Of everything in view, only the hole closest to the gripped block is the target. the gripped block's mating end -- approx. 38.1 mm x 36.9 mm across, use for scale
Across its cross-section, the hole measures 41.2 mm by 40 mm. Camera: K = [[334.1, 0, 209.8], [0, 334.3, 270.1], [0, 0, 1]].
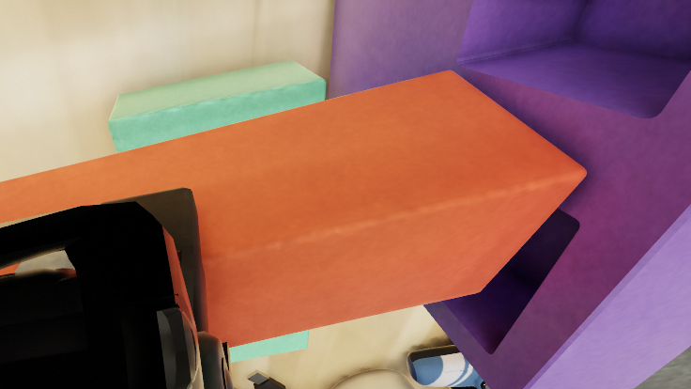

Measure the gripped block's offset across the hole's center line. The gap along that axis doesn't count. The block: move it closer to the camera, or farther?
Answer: Farther
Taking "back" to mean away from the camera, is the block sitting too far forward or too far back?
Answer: too far forward
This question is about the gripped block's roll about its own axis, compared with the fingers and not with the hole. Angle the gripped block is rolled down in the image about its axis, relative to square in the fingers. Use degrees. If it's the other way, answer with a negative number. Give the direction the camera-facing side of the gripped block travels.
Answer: +8
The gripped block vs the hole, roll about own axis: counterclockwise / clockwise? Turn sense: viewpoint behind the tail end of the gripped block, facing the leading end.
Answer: Clockwise
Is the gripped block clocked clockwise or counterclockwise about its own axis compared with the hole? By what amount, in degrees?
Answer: 12° clockwise
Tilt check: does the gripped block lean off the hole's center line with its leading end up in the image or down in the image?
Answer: Up
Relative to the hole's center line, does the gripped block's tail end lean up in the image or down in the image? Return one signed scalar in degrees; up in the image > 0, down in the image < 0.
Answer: -2
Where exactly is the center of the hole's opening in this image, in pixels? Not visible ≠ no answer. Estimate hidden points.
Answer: (462, 243)
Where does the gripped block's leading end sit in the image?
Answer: (467, 185)
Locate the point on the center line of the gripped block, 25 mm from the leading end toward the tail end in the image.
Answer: (362, 210)
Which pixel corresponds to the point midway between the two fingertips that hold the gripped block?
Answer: (167, 260)
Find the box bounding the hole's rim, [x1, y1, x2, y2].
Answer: [401, 136, 585, 356]
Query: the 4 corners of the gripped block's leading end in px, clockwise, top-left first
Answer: (452, 67), (599, 169), (482, 293), (402, 192)
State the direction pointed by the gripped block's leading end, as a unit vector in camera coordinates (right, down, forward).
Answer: [0.97, -0.23, -0.03]
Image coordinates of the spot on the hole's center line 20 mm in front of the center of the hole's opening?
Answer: (383, 258)
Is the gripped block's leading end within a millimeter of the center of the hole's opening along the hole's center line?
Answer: Yes
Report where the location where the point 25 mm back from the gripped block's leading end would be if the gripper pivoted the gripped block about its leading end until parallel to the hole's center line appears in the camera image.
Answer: (361, 205)
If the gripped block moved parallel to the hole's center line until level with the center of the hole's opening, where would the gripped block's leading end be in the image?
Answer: (472, 184)
